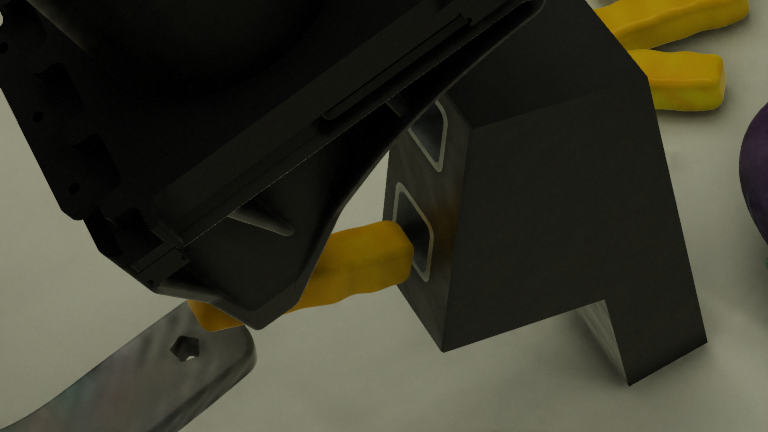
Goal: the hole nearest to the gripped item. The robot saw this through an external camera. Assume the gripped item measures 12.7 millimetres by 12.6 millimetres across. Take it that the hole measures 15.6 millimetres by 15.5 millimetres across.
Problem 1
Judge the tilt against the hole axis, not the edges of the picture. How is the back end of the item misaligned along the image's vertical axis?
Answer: Tilted up
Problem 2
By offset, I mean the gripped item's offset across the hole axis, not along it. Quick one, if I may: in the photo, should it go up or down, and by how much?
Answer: Up, 3.4 mm
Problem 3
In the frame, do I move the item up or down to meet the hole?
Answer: up
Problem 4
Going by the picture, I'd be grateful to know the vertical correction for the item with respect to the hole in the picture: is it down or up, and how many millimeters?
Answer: Up, 3.4 mm
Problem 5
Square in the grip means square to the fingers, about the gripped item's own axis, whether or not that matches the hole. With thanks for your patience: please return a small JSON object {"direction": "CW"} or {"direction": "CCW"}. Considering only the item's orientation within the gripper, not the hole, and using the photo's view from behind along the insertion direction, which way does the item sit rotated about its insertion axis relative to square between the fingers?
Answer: {"direction": "CCW"}
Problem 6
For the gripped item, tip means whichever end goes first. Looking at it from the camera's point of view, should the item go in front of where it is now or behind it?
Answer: front
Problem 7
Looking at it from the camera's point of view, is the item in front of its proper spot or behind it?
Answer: behind
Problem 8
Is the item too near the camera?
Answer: No
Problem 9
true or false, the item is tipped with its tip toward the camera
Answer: false
